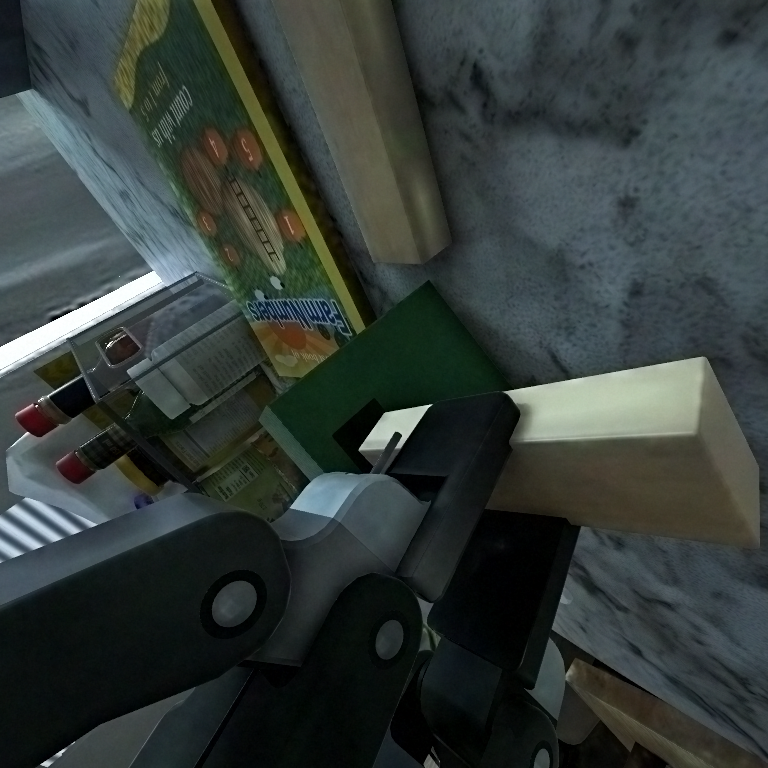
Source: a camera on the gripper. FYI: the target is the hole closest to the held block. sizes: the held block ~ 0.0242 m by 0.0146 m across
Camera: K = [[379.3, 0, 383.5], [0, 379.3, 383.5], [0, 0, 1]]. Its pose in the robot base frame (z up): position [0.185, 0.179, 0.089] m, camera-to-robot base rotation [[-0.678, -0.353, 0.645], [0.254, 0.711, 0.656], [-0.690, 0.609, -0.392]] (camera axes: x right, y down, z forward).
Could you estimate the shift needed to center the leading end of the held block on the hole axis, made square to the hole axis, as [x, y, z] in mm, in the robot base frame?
[1.9, -2.2, -0.6]

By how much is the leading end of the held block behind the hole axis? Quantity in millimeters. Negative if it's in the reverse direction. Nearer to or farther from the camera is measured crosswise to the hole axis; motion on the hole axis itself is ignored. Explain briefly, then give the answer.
Leading end at [397, 458], hole at [381, 450]
Gap along the axis ≈ 8.8 mm
Pushed straight in, it lands at [386, 458]
Its miss has a component of 4.2 px away from the viewer
Scale that way ≈ 2.96 px/mm
Offset = 4.2 / 2.96 = 1.4 mm
=> 1.4

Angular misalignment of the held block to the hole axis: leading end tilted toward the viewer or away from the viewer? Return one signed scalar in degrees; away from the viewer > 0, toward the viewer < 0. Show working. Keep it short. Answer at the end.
If it were straight, the held block would be seen about 23° from end-on
It's seen about 38° from end-on
Its back end leans 38 - 23 = 15° away from the viewer, so its leading end points toward the viewer
=> -15

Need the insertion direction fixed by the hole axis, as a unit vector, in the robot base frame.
[0.77, 0.64, 0.00]

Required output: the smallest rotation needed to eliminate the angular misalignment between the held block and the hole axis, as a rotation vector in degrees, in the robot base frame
[-7, 9, 10]

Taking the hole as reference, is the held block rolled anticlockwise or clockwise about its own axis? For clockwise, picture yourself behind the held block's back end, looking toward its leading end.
Anticlockwise

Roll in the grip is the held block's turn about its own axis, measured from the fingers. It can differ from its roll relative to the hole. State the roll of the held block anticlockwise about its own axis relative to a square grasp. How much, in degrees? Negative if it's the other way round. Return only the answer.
1
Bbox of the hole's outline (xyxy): [331, 397, 428, 504]
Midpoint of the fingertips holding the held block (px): [507, 450]
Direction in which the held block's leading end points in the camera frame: [-0.59, 0.16, 0.79]
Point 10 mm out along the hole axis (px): [393, 449]
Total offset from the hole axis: 3.0 mm
